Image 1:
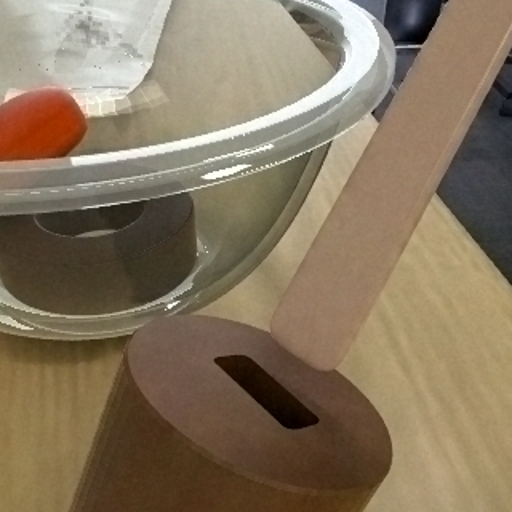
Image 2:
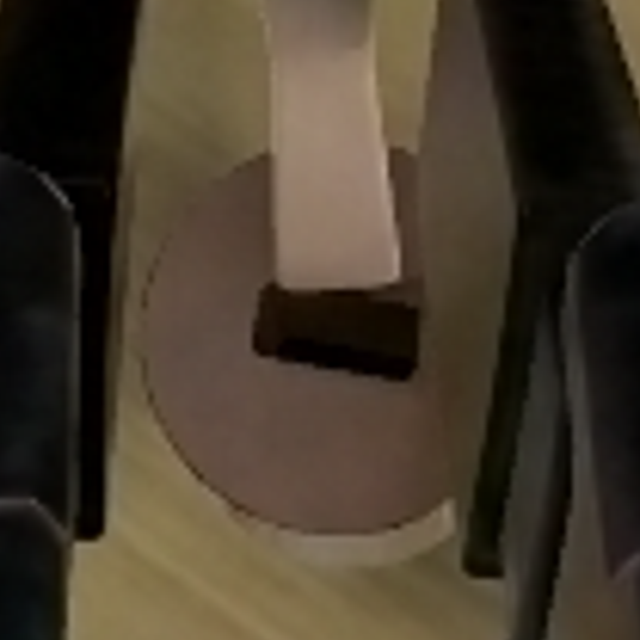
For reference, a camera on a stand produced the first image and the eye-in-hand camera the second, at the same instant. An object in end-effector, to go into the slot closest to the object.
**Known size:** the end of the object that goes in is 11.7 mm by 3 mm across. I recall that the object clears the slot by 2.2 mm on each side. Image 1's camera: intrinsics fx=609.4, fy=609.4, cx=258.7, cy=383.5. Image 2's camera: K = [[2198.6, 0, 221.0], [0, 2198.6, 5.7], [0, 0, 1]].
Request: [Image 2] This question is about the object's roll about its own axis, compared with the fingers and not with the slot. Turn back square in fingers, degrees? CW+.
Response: +6°
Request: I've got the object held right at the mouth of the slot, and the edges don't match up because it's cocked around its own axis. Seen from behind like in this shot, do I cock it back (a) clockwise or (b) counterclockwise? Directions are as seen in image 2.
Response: a
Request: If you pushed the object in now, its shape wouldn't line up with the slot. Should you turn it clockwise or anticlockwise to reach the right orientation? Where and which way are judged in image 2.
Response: Turn it clockwise.
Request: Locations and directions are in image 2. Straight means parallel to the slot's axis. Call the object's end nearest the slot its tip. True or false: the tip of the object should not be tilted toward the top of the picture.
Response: False
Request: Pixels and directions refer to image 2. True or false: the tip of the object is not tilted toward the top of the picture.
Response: True
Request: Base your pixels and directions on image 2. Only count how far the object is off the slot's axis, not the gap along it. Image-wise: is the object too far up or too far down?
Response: Too far up
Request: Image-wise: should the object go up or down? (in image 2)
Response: Down
